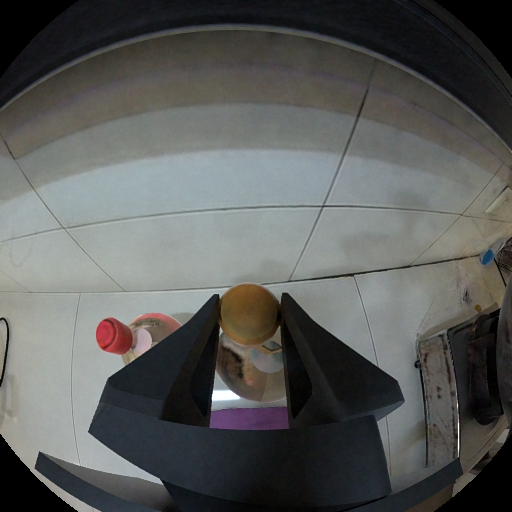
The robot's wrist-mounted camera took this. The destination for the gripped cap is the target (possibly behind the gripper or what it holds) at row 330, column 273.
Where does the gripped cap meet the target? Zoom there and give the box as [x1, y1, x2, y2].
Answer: [170, 260, 320, 410]
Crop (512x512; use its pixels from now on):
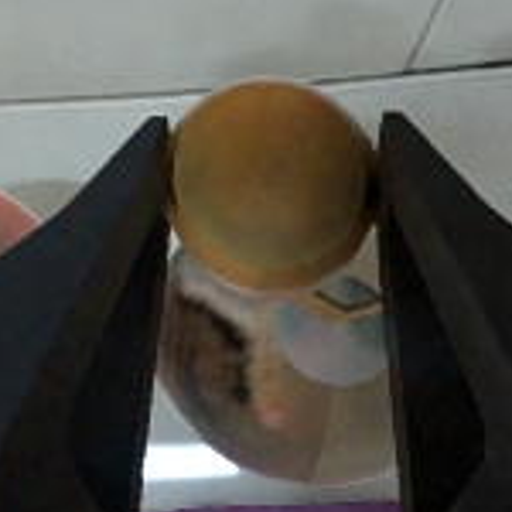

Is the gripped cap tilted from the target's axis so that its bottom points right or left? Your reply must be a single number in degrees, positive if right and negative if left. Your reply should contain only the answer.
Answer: 0

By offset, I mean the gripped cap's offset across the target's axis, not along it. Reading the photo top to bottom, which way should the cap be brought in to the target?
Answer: Toward the bottom

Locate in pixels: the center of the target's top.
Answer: (354, 239)

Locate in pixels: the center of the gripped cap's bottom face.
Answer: (274, 211)

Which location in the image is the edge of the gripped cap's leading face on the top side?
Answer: (275, 124)

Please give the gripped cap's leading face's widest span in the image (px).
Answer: 184

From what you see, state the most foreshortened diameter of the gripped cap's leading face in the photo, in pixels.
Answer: 174

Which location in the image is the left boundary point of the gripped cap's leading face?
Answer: (181, 208)

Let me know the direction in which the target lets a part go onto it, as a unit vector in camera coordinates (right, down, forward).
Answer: [-0.07, 0.52, 0.85]

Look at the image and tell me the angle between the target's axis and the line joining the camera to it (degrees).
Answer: 14

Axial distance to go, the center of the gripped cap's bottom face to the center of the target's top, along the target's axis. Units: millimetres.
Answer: Hard to tell from nearly end-on: roughly 0 to 7 mm. A look from the side would settle it.

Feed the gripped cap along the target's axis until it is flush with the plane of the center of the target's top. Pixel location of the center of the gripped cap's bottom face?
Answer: (273, 216)
